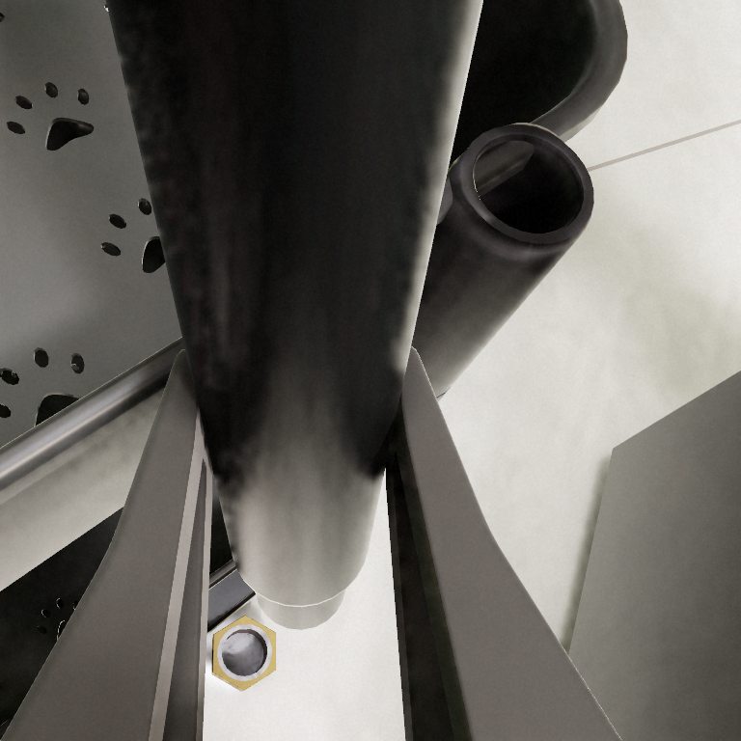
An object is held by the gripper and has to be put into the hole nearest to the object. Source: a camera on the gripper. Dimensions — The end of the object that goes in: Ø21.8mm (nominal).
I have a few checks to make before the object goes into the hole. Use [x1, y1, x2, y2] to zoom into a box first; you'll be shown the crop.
[110, 401, 450, 741]
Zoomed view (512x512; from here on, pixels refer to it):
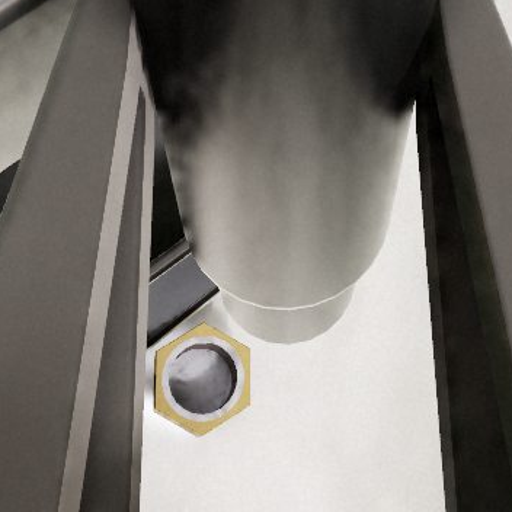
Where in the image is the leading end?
[287, 277]
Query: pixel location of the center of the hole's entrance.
[203, 378]
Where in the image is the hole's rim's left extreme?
[168, 377]
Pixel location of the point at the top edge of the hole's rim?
[205, 342]
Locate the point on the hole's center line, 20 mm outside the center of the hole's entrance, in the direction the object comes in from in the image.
[205, 375]
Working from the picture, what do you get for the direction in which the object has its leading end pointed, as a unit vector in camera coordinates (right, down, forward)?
[-0.07, 0.50, 0.86]
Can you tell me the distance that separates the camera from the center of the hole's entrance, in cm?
51.7 cm
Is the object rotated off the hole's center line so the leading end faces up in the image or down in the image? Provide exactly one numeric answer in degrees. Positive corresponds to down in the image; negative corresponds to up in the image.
9.0
